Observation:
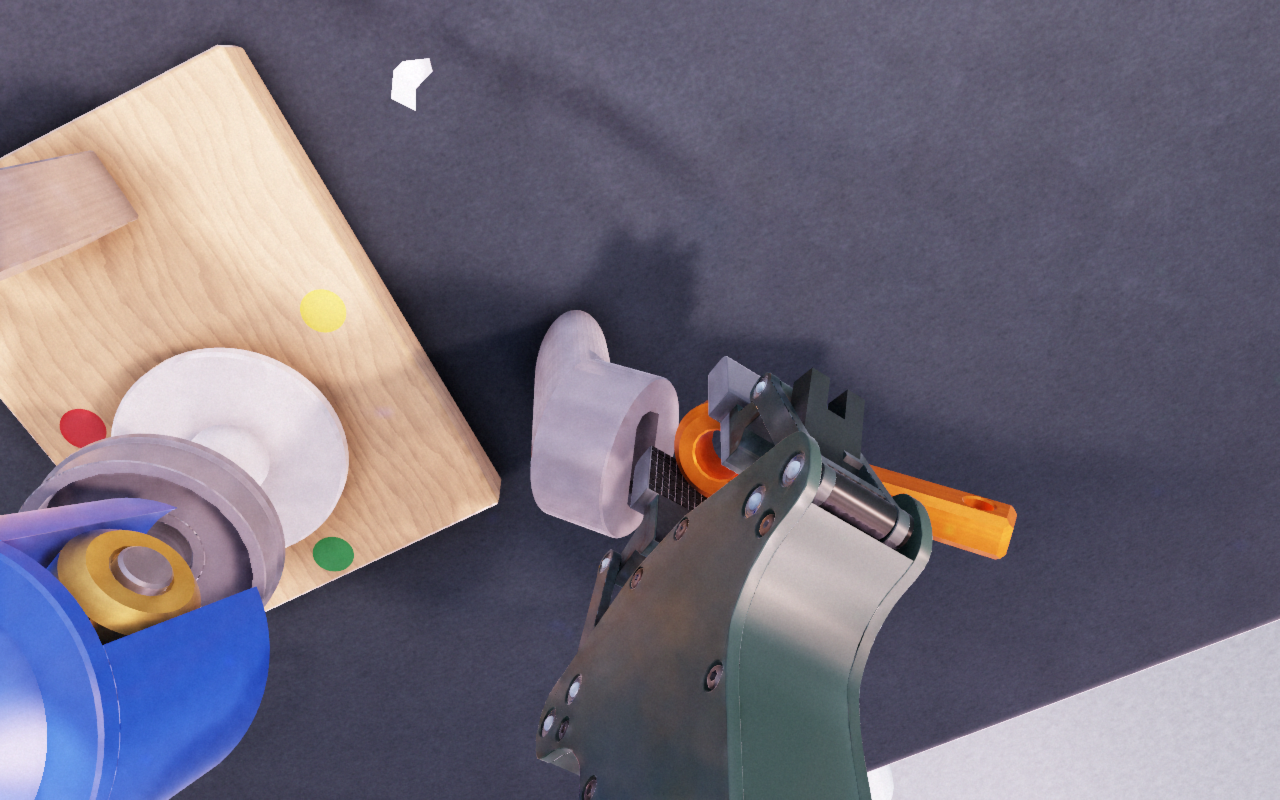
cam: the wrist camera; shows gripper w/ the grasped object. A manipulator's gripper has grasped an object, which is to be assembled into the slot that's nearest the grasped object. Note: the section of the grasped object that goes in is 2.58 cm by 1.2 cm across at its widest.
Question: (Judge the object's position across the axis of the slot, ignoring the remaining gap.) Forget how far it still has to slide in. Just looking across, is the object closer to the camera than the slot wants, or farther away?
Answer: closer
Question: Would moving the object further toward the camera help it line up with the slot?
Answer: No
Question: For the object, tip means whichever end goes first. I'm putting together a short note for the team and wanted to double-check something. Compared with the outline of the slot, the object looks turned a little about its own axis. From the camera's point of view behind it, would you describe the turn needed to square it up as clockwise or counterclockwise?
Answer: Counterclockwise
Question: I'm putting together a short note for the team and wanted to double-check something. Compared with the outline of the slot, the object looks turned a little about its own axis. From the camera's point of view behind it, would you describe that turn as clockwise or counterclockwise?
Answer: Clockwise
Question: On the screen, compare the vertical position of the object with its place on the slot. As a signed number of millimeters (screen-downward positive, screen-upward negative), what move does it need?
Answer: +8.8 mm
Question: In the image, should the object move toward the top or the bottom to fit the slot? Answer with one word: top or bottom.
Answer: bottom
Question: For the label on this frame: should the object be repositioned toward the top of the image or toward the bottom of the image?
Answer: Bottom
